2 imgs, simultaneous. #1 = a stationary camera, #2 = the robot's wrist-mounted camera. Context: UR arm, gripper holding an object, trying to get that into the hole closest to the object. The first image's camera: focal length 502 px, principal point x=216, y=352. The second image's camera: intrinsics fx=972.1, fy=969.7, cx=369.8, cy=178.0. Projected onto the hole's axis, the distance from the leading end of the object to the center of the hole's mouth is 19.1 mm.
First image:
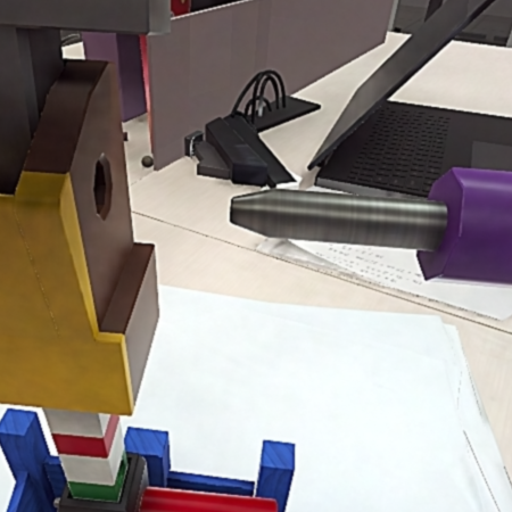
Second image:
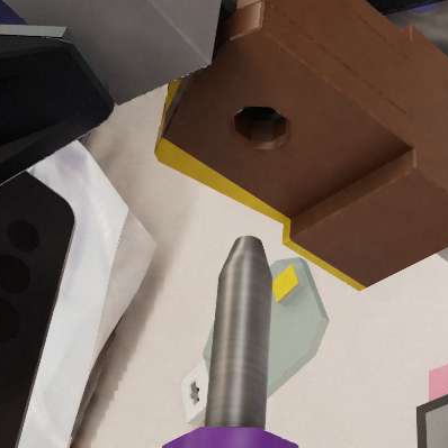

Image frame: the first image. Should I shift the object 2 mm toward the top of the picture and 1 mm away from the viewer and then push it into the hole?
Yes. It's already straight, so go ahead.
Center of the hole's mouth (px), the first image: x=102, y=187
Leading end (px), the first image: x=230, y=210
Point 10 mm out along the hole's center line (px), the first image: x=169, y=192
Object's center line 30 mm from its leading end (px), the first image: x=436, y=226
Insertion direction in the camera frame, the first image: [-0.99, -0.09, 0.05]
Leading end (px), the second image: x=248, y=242
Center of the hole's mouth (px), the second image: x=259, y=127
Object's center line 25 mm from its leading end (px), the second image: x=235, y=414
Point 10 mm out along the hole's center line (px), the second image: x=254, y=180
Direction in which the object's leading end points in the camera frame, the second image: [-0.02, -0.76, 0.65]
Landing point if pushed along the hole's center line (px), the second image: x=259, y=136
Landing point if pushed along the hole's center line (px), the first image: x=101, y=200

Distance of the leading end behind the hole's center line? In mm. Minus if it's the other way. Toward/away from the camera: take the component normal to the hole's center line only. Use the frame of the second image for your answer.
2

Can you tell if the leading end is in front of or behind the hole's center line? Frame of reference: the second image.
Behind
